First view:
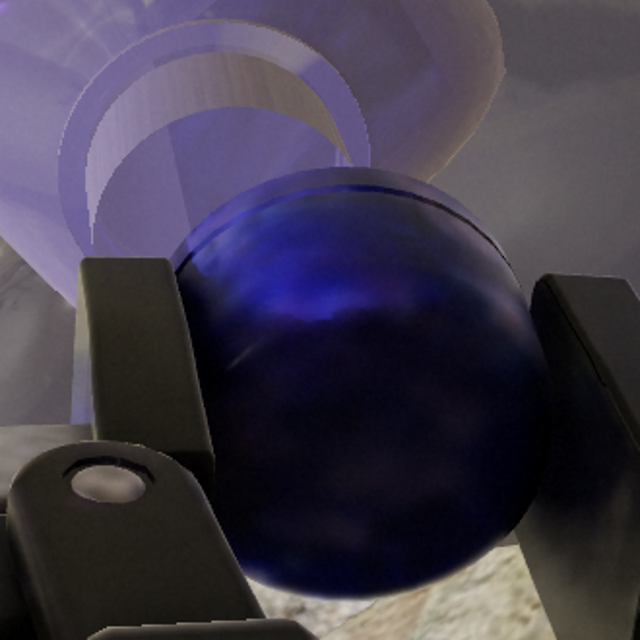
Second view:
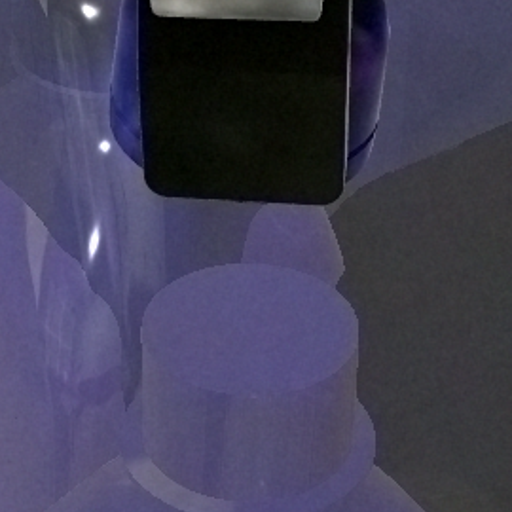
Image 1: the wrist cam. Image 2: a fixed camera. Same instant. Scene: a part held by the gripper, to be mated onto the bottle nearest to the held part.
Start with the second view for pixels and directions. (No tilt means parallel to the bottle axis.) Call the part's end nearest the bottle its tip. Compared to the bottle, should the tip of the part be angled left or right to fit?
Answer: Right.

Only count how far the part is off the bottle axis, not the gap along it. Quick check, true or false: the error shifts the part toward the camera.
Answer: False

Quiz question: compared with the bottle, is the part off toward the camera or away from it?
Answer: Away from it

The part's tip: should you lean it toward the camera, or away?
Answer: toward

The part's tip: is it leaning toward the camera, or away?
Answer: away

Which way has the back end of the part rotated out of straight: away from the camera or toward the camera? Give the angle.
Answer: Toward the camera, 2°

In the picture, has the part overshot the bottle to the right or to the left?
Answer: It has overshot to the left.
